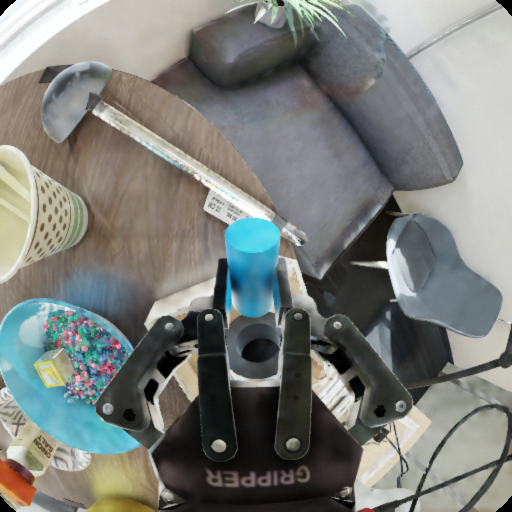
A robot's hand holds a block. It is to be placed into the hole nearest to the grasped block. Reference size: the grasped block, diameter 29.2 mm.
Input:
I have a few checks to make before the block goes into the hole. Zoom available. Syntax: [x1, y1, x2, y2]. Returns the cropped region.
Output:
[150, 190, 390, 430]
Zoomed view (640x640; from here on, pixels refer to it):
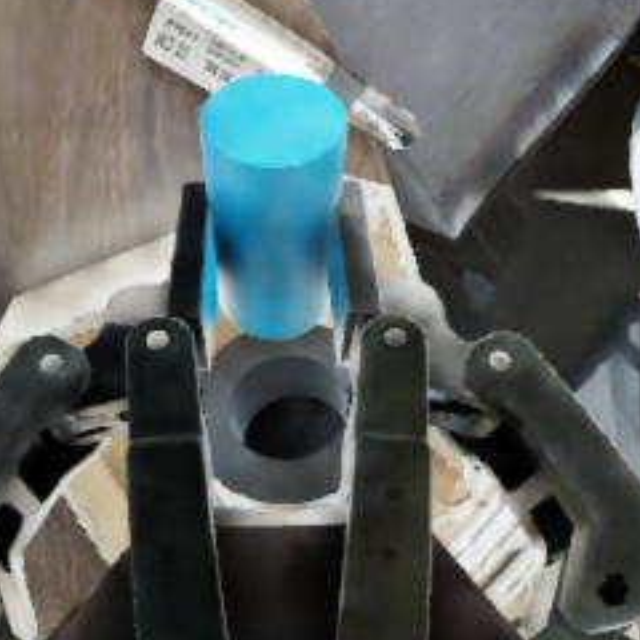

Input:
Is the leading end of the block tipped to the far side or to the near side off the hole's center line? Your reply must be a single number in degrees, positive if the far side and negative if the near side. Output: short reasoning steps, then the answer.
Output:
If it were straight, the block would be seen about 37° from end-on
It's seen about 36° from end-on
Its back end leans 37 - 36 = 1° to the near side, so its leading end points to the far side
Final answer: 1

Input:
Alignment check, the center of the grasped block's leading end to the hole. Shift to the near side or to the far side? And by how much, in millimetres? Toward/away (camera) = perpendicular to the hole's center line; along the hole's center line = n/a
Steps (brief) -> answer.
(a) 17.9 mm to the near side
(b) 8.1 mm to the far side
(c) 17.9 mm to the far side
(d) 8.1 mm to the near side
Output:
Leading end at (274, 294), hole at (287, 405)
Gap along the axis ≈ 29.5 mm
Pushed straight in, it lands at (286, 351)
Its miss has a component of 53.0 px to the far side
Scale that way ≈ 2.96 px/mm
Offset = 53.0 / 2.96 = 17.9 mm
Final answer: a
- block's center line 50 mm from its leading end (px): (273, 151)
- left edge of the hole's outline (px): (229, 417)
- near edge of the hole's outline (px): (298, 458)
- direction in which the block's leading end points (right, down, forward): [0.00, 0.72, 0.69]
